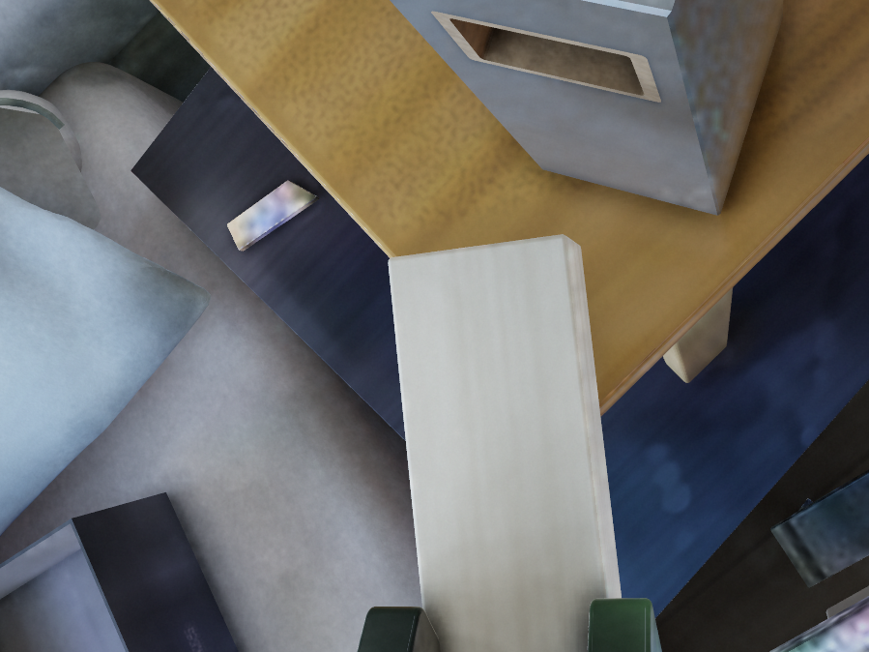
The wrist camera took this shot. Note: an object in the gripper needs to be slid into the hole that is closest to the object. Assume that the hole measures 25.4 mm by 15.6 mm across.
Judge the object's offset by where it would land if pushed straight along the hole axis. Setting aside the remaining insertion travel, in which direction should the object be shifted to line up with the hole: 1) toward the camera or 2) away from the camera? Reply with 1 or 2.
1

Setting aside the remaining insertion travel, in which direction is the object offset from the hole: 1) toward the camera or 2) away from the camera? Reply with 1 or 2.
2

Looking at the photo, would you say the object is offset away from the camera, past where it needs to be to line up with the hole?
Yes

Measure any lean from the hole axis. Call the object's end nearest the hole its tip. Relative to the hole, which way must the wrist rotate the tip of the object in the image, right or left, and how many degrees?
Right, 24 degrees

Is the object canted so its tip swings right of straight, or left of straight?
Left

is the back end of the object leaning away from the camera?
no

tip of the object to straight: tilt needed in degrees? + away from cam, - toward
-3°

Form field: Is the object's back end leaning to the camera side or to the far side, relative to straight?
The back end leans 3° to the camera side.
